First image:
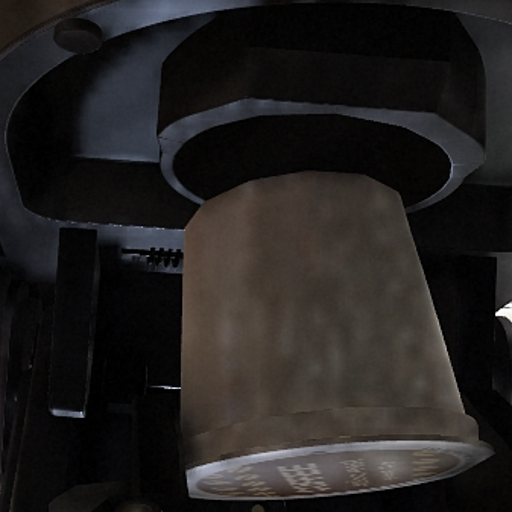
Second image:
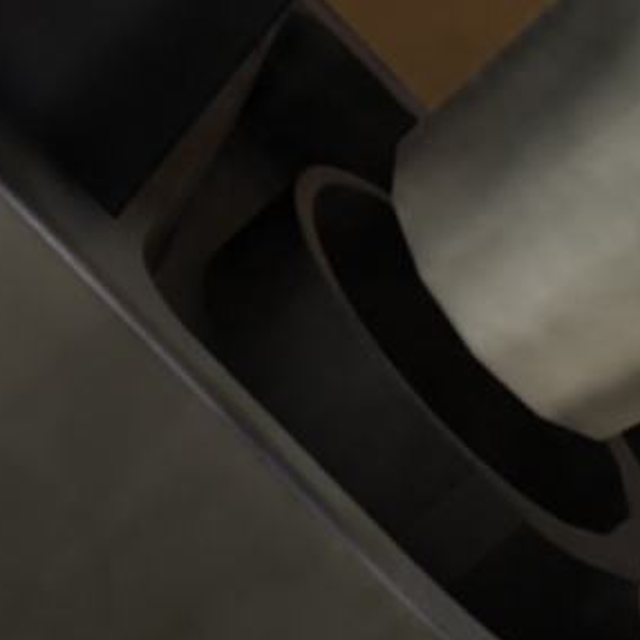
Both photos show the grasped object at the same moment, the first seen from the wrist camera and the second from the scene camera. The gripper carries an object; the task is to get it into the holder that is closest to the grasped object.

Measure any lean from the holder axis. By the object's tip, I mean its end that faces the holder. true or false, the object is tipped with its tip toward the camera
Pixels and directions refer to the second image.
false
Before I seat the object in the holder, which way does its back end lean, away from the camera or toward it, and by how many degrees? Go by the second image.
Toward the camera, by 7 degrees.
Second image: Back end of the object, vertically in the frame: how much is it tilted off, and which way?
5°, down
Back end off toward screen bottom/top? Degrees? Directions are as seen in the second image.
Toward screen bottom, 5°
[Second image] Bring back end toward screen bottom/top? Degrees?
Toward screen top, 5°
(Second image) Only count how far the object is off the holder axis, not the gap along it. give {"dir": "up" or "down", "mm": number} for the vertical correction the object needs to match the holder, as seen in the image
{"dir": "down", "mm": 2.8}
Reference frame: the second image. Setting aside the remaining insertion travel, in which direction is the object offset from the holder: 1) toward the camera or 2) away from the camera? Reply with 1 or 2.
2
